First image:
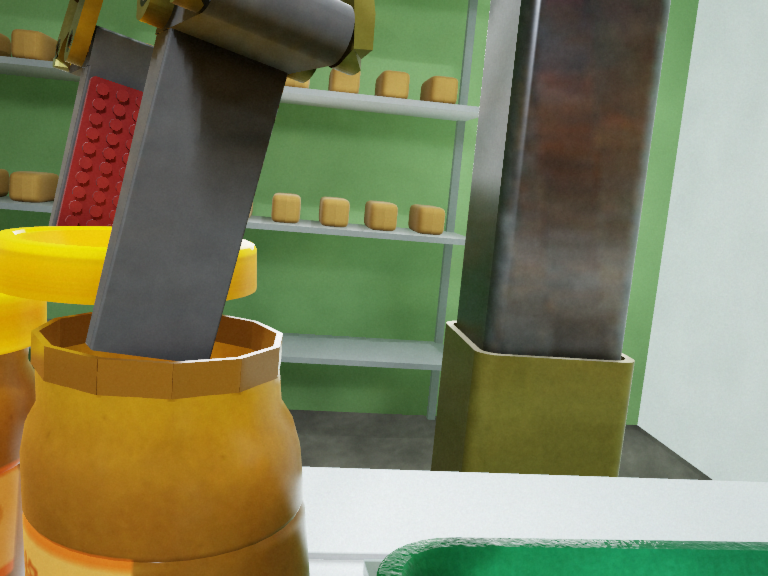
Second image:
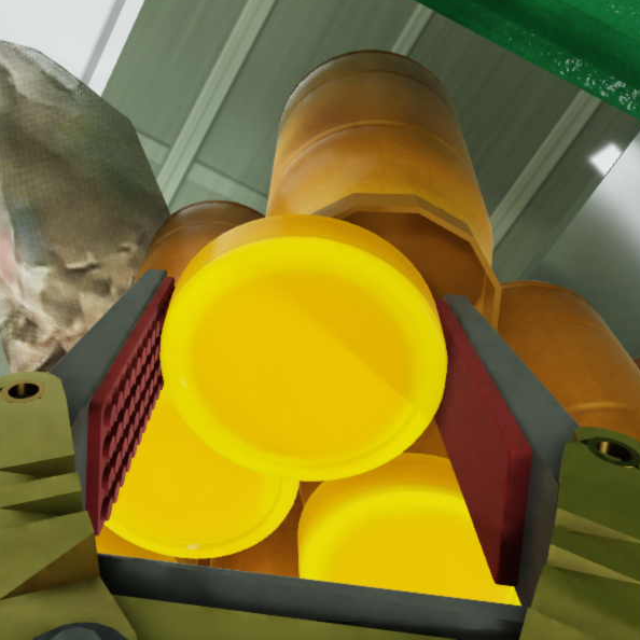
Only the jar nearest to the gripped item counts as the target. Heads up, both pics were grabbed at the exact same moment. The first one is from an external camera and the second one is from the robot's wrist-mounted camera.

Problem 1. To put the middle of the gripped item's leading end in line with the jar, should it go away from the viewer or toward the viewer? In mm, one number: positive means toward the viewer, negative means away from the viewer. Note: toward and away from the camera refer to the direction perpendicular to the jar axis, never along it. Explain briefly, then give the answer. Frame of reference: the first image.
The first image: leading end at (129, 283), jar at (164, 331)
The second image: leading end at (300, 337), jar at (382, 310)
Let g be the gap along the axis, d the offset away from the first image's camera, and s the offset to the right in the first image
s ≈ -8.0 mm
In the first image it looks 11.2 mm out along the axis: 0.98 g + 0.22 d + 0.01 s = 11.2
In the second image it looks -18.2 mm across the axis (right is positive): -0.86 d + 0.51 s = -18.2
Solving: g = 7.8 mm, d = 16.4 mm
Answer: 16.4
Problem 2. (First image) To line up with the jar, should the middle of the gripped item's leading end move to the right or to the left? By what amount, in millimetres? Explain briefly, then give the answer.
Leading end at (129, 283), jar at (164, 331)
Gap along the axis ≈ 7.8 mm
Pushed straight on, it lands at (128, 315)
Its miss has a component of 36.9 px to the left
Scale that way ≈ 4.62 px/mm
Offset = 36.9 / 4.62 = 8.0 mm
Answer: 8.0 mm right
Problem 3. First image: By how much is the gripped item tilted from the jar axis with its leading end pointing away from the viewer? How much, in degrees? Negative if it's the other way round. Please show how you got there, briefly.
If it were straight, the gripped item would be seen about 81° from end-on
It's seen about 81° from end-on
Its rear end leans 81 - 81 = 0°
Answer: 0
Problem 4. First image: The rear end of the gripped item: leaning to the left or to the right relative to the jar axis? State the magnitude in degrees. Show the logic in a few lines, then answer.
Leading end at (129, 283)
10 mm back along its center line: (130, 240)
If it were straight, that would be at (131, 241)
The difference has a component of 0.8 px to the left
At about 4.55 px/mm, that's 0.8 / 4.55 = 0.2 mm
Its rear end leans asin(0.2 / 10) = 1° that way, so its leading end points to the right
Answer: 1 deg left
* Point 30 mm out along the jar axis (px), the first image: (170, 194)
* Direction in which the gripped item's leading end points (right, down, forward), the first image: [-0.07, 0.99, 0.14]
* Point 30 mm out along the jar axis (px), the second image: (401, 403)
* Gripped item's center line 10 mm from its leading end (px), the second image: (300, 367)
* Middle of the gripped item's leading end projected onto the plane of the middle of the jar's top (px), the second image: (301, 316)
